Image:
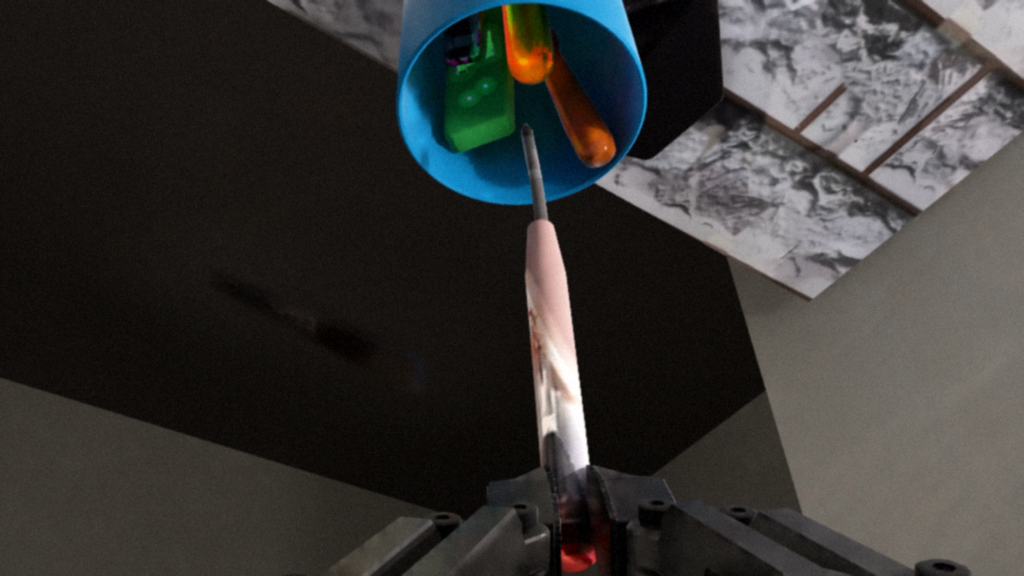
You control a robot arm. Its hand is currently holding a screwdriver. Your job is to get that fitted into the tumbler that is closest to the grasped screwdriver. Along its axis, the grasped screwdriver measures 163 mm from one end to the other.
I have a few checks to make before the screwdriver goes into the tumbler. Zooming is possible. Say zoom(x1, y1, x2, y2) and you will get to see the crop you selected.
zoom(320, 0, 750, 430)
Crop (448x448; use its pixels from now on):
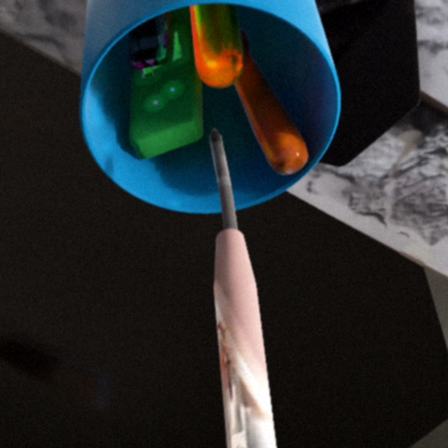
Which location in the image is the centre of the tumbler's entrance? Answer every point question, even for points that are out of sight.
(210, 116)
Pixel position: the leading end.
(214, 130)
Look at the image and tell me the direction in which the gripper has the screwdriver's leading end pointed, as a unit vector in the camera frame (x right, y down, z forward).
[-0.05, -0.71, 0.71]
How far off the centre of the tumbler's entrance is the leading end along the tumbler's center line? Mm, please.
2.0 mm
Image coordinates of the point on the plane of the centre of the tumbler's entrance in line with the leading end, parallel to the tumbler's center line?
(213, 126)
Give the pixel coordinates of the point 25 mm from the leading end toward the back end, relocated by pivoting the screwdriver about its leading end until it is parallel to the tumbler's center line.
(219, 179)
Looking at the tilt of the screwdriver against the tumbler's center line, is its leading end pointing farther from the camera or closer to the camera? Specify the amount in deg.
1° farther
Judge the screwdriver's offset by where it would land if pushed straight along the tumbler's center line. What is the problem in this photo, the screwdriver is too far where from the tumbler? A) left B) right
B
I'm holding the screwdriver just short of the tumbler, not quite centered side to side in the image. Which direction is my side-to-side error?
Rightward.
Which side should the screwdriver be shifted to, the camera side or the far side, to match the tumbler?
The camera side, 4.0 mm.
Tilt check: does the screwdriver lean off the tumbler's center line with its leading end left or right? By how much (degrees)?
0°
